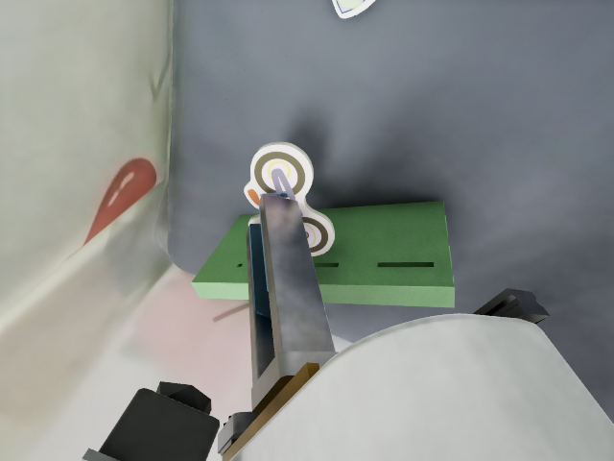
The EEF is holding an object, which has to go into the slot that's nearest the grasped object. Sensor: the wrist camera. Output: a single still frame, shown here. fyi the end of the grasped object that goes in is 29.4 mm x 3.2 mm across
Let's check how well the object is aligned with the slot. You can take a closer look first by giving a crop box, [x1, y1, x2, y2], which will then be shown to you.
[220, 90, 450, 320]
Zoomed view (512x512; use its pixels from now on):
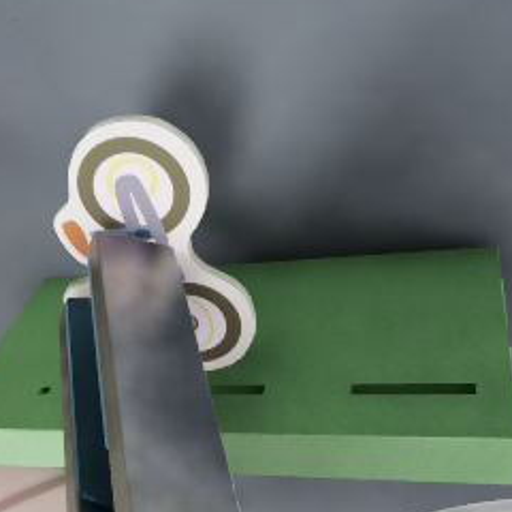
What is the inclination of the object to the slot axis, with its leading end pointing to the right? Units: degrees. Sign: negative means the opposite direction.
1
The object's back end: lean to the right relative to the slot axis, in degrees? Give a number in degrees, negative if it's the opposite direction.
-1
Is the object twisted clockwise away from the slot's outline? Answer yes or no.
No
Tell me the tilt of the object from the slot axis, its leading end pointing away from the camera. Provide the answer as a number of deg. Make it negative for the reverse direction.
0
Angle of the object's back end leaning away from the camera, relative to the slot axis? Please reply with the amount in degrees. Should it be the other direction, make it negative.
0
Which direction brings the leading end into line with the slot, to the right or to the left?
left
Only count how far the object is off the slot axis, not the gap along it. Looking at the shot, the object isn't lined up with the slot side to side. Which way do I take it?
Left
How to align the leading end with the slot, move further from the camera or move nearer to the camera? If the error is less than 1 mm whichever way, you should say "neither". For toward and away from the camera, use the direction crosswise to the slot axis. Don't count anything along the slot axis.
further
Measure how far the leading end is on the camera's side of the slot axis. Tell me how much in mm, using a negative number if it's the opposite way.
3.1
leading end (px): [210, 366]
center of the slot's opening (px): [211, 389]
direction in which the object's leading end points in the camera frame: [0.26, 0.79, 0.56]
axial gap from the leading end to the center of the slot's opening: 10.3 mm
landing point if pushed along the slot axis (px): [219, 395]
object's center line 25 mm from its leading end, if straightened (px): [187, 289]
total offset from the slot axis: 3.5 mm
